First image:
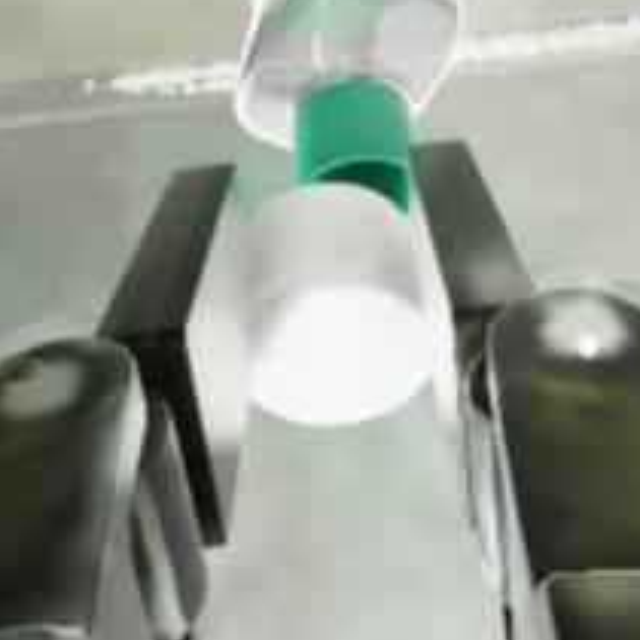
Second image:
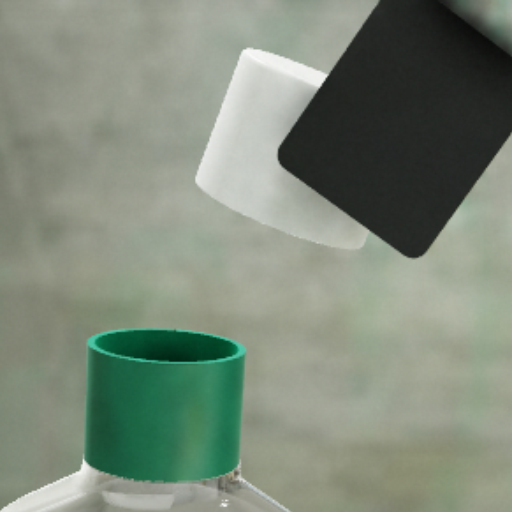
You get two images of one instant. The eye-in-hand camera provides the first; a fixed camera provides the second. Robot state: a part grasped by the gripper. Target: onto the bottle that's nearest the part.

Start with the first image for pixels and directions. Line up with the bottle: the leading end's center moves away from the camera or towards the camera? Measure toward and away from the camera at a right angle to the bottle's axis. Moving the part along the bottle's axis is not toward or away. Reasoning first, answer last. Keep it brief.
The first image: leading end at (325,254), bottle at (361,196)
The second image: leading end at (280,212), bottle at (167,345)
Let g be the gap along the axis, d the offset away from the first image's camera, and s the offset to the right in the first image
s ≈ -6.0 mm
In the first image it looks 6.9 mm out along the axis: 0.82 g + 0.58 d + 0.02 s = 6.9
In the second image it looks 13.7 mm across the axis (right is positive): -0.99 d - 0.17 s = 13.7
Solving: g = 17.6 mm, d = -12.8 mm
Final answer: Away
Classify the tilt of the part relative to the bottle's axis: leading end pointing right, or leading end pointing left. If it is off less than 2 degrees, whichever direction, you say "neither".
neither
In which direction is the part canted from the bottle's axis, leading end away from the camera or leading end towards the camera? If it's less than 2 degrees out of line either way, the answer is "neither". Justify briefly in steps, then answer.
If it were straight, the part would be seen about 58° from end-on
It's seen about 41° from end-on
Its rear end leans 58 - 41 = 17° towards the camera, so its leading end points away from the camera
Final answer: Away
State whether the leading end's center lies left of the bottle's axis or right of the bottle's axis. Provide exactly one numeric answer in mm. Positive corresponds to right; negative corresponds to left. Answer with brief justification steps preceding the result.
Leading end at (325,254), bottle at (361,196)
Gap along the axis ≈ 17.7 mm
Pushed straight on, it lands at (315,149)
Its miss has a component of 40.4 px left
Scale that way ≈ 6.67 px/mm
Offset = 40.4 / 6.67 = 6.1 mm
Final answer: -6.1
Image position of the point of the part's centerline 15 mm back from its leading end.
(336,340)
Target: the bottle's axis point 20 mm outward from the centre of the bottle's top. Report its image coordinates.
(377,311)
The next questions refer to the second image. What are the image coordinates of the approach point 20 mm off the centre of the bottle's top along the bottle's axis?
(174,190)
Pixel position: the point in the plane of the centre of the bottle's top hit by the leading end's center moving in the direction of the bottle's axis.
(272,344)
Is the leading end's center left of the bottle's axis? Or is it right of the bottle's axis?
Right
